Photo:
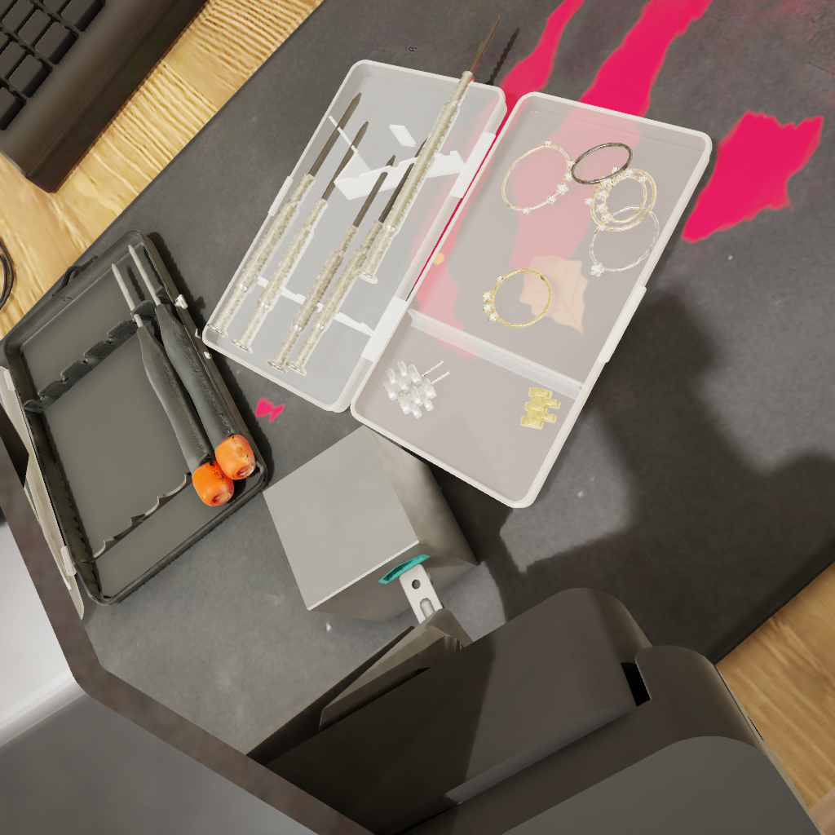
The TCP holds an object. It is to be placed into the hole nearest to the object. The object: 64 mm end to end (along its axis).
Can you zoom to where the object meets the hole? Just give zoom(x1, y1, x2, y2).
zoom(360, 510, 460, 610)
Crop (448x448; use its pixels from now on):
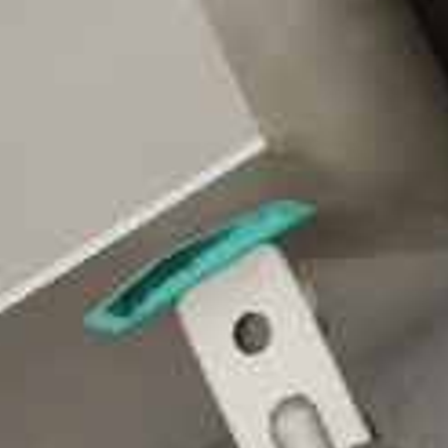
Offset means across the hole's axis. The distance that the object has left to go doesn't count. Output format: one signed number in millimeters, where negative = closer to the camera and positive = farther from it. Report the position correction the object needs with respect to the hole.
2
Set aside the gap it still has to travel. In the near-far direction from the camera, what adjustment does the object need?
Move it farther from the camera.
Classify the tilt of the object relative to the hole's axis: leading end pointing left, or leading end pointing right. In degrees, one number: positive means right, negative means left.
-0.4
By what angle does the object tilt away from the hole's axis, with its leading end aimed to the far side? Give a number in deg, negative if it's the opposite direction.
+0.1
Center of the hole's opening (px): (189, 263)
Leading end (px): (224, 264)
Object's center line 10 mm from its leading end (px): (304, 434)
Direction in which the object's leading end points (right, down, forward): [-0.42, -0.78, 0.46]
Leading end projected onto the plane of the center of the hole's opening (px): (213, 240)
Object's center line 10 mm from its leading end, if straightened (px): (302, 434)
